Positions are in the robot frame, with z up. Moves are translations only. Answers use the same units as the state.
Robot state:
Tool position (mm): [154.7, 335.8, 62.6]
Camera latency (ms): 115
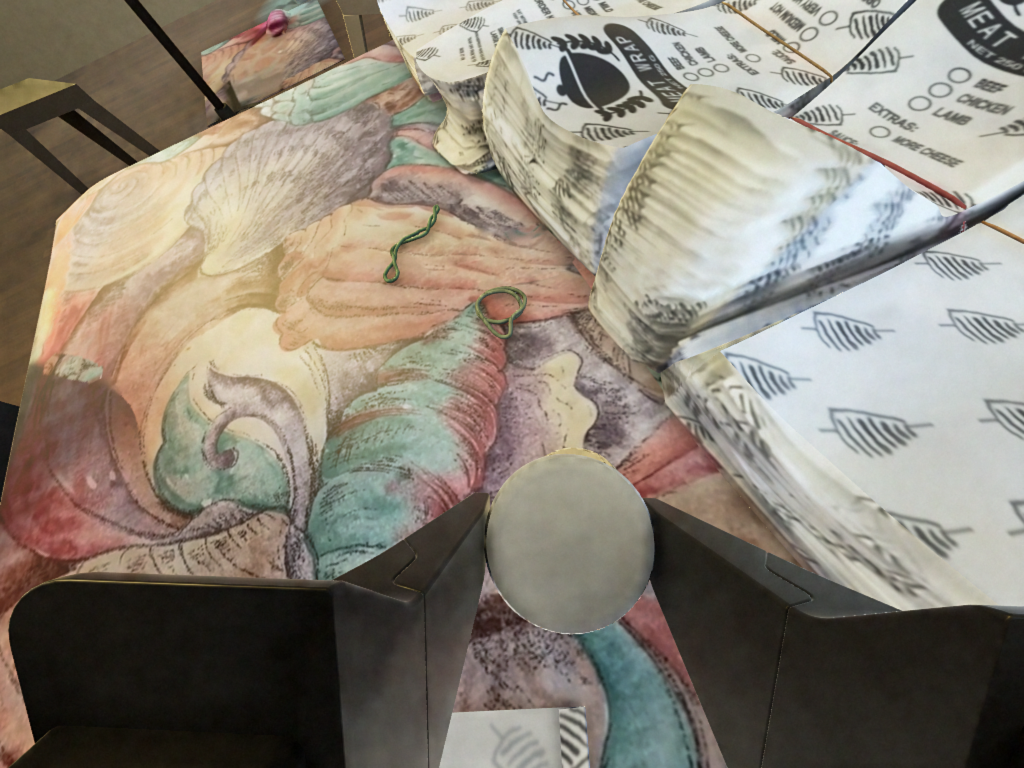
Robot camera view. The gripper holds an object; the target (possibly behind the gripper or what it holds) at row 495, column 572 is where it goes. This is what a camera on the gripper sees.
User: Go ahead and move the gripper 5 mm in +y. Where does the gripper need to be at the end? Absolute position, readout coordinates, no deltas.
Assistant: [154.7, 340.8, 62.6]
